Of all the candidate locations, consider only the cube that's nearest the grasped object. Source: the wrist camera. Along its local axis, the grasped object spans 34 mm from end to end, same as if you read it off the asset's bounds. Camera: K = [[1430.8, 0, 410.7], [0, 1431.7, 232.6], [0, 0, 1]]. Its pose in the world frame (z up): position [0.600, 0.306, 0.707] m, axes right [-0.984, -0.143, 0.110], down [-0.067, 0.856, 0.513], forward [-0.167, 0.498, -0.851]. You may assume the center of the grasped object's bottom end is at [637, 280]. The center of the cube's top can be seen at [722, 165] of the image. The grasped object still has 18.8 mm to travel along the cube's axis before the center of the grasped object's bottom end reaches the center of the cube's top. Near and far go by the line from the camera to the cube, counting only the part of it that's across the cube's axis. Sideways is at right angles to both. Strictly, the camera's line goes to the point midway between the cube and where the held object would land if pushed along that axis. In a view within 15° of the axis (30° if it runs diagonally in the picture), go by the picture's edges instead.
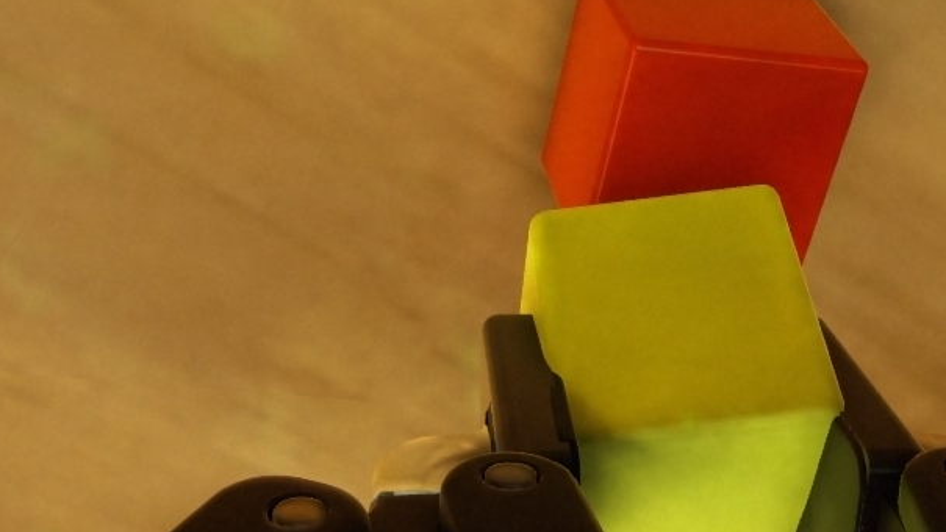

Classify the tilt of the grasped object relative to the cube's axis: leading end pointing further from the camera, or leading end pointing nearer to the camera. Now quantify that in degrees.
8° nearer
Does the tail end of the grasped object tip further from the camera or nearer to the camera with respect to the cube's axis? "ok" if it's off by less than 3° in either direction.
further
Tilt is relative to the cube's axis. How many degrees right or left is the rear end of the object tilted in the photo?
10° left.
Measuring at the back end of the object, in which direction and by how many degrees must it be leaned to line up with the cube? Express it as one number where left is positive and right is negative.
-10°
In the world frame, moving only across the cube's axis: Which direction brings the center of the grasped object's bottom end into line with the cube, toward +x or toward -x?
-x
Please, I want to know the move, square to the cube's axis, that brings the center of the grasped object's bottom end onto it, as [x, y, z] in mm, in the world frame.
[-14.9, -7.1, 0.0]
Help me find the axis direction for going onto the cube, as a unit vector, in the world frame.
[0.00, 0.00, -1.00]
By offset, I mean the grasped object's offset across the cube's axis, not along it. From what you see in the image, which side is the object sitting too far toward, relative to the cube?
The left
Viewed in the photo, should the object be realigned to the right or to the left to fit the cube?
Right
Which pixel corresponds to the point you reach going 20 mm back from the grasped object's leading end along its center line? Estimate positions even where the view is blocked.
[662, 407]
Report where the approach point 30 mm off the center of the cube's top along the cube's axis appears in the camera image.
[799, 289]
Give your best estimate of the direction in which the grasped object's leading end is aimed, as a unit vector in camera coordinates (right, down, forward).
[-0.02, -0.69, 0.73]
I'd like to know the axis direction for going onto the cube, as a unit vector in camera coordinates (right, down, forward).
[-0.11, -0.51, 0.85]
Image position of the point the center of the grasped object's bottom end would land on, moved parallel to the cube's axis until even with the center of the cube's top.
[603, 203]
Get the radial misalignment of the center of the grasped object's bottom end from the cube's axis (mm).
17
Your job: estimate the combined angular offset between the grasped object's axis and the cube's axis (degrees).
13
